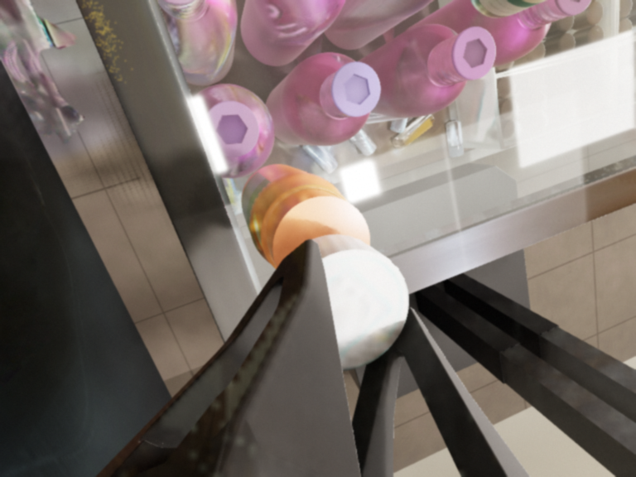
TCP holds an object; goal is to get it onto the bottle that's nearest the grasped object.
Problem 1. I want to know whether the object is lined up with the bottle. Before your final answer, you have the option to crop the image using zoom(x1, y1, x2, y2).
zoom(240, 100, 510, 370)
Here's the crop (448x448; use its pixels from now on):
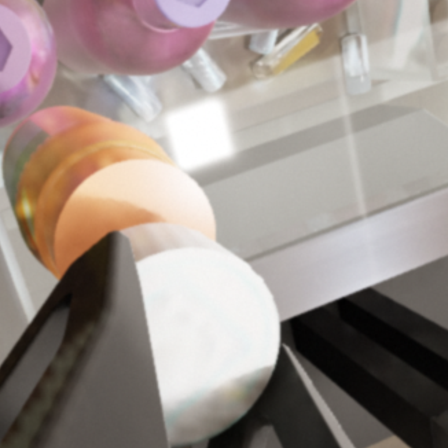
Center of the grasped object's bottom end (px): (150, 314)
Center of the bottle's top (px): (137, 242)
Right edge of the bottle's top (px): (216, 236)
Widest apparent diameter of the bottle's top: 167 px
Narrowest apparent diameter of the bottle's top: 154 px
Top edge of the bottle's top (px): (137, 158)
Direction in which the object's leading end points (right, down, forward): [-0.26, -0.25, 0.93]
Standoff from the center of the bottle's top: 13.4 mm
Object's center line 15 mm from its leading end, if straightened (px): (172, 343)
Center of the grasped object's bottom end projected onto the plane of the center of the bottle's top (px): (134, 293)
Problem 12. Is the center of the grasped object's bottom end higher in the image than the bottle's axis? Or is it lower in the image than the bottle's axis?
Lower
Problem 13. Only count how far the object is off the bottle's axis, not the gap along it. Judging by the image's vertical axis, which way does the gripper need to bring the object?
Up
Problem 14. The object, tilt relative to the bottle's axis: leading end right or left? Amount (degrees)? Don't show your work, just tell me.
Left, 1°
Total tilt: 1°
